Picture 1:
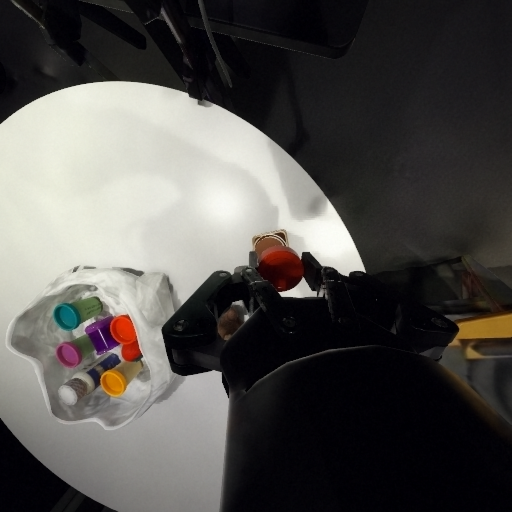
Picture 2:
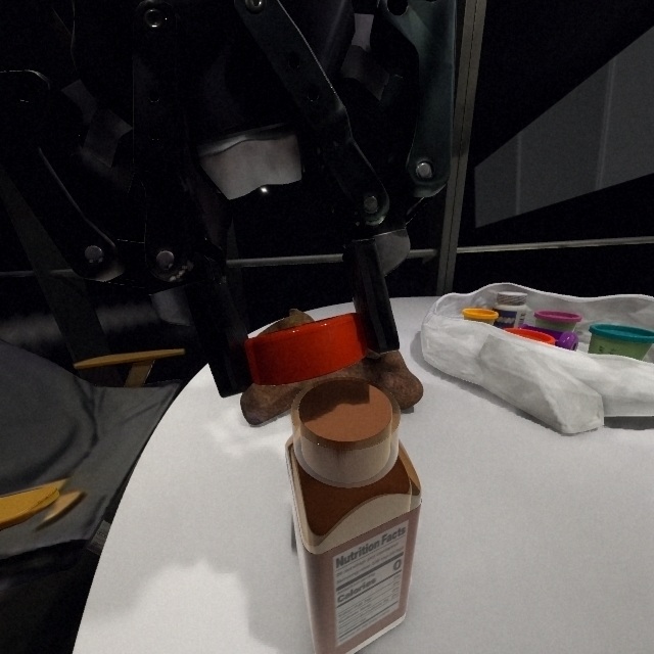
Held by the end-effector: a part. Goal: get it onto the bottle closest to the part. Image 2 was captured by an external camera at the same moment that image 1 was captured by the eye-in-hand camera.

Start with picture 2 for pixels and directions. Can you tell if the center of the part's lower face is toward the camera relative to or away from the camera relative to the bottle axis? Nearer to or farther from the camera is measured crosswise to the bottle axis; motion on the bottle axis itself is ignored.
away
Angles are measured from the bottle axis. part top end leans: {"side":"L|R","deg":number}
{"side":"L","deg":11}
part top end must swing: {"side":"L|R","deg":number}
{"side":"R","deg":11}
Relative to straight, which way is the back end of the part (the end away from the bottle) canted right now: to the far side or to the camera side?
Far side
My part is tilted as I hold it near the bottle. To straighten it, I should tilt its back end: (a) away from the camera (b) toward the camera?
b
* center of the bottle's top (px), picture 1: (269, 252)
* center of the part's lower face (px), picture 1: (278, 265)
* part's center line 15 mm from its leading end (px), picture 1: (281, 273)
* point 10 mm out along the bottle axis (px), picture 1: (268, 254)
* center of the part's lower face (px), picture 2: (311, 363)
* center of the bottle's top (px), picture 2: (344, 403)
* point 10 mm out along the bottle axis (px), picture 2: (343, 379)
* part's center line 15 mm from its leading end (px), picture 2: (302, 325)
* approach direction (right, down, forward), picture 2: [0.05, 0.95, 0.30]
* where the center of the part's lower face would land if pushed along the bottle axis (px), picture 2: (313, 388)
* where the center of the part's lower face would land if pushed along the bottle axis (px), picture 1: (279, 263)
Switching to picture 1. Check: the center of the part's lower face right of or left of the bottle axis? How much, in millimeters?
right, 10.3 mm
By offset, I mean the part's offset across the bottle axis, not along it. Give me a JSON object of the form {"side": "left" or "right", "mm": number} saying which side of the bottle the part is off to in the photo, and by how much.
{"side": "right", "mm": 10.3}
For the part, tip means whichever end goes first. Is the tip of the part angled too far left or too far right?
Too far left
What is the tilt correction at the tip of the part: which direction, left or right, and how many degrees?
Right, 9°
